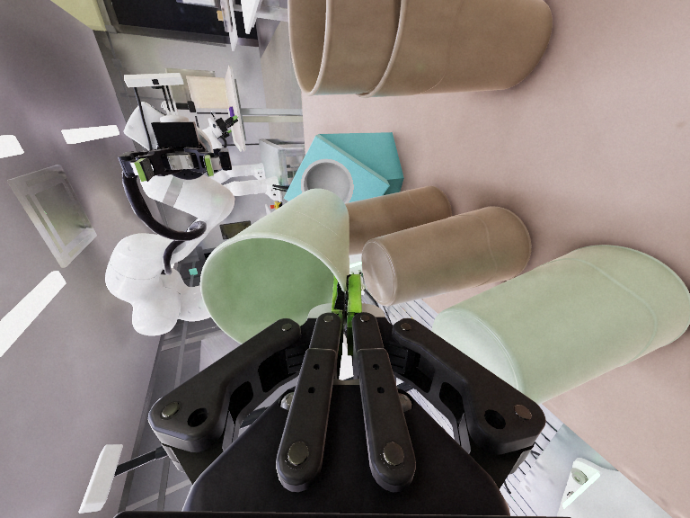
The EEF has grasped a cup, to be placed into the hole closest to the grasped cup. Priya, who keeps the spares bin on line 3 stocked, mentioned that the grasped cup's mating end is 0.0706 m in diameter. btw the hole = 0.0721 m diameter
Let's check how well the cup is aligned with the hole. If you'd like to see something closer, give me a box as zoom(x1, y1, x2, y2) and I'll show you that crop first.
zoom(190, 90, 440, 340)
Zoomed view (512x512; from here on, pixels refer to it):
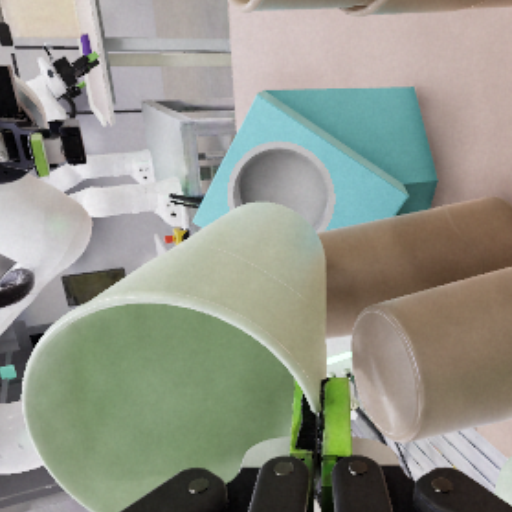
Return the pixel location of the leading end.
(266, 261)
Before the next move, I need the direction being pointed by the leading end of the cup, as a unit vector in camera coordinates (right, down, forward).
[0.08, -0.46, 0.88]
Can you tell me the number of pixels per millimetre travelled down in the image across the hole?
1.3
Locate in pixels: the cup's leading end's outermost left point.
(208, 259)
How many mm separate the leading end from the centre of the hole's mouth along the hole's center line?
Can't tell exactly from nearly end-on: roughly 98 to 139 mm. A side view would help.
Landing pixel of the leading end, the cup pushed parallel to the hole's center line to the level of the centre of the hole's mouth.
(283, 207)
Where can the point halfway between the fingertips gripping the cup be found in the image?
(321, 406)
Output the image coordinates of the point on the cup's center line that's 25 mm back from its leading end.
(258, 276)
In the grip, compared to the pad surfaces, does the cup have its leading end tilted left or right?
right
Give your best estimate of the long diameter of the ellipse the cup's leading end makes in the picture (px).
120
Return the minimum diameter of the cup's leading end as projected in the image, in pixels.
110
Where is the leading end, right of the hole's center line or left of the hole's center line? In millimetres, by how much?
1.8 mm right
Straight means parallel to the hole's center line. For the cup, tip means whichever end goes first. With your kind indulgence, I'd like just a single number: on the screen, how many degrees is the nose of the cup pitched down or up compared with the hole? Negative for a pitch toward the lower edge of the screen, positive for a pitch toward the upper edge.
-2°
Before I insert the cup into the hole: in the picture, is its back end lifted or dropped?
Lifted
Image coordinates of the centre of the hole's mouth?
(281, 199)
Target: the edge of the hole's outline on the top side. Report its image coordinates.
(279, 148)
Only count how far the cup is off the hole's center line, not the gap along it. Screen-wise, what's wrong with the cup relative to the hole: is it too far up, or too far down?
It's too far down on the screen.
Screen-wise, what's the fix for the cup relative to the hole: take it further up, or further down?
Take it further up on the screen.
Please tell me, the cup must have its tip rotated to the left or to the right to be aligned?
To the left.
